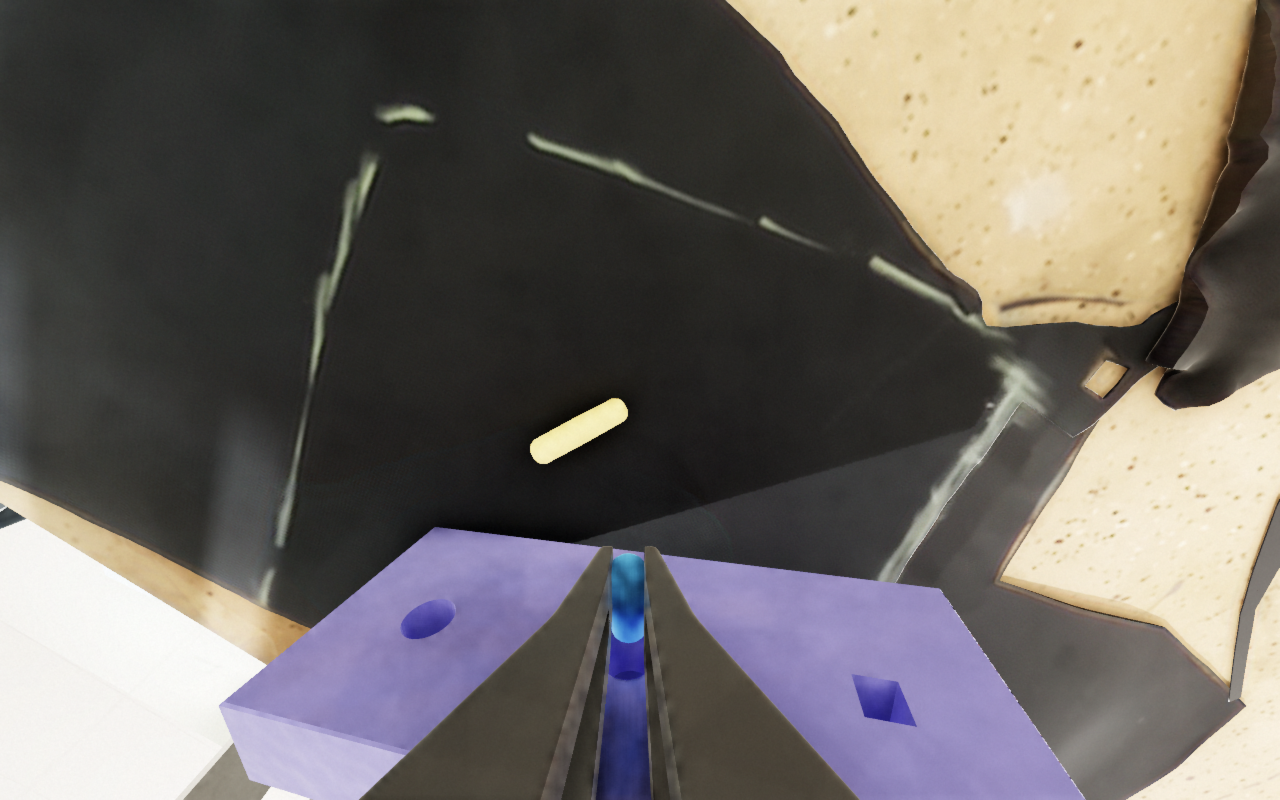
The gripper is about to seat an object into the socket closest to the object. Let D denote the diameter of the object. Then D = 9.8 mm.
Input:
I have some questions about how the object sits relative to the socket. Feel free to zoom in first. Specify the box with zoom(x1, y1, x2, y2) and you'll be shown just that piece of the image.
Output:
zoom(520, 550, 710, 740)
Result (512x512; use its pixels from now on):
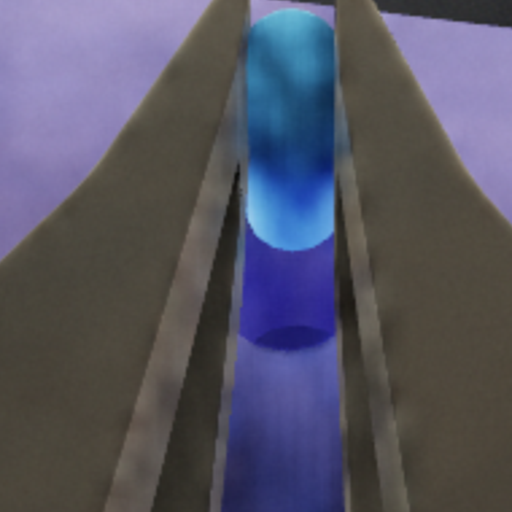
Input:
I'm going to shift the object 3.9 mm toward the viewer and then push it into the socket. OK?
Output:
Not yet. Swing the object's back end 9 deg away from the viewer, pivoting on its leading end. Then make that move, and guide it straight in.
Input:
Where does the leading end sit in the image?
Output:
[294, 215]
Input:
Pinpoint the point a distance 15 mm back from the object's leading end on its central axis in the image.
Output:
[291, 112]
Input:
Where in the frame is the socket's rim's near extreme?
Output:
[293, 351]
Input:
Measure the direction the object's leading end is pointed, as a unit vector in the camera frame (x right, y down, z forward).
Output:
[0.01, 0.91, 0.42]
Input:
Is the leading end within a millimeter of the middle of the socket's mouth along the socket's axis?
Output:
No
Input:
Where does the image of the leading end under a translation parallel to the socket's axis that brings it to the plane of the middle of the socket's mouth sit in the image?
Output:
[296, 244]
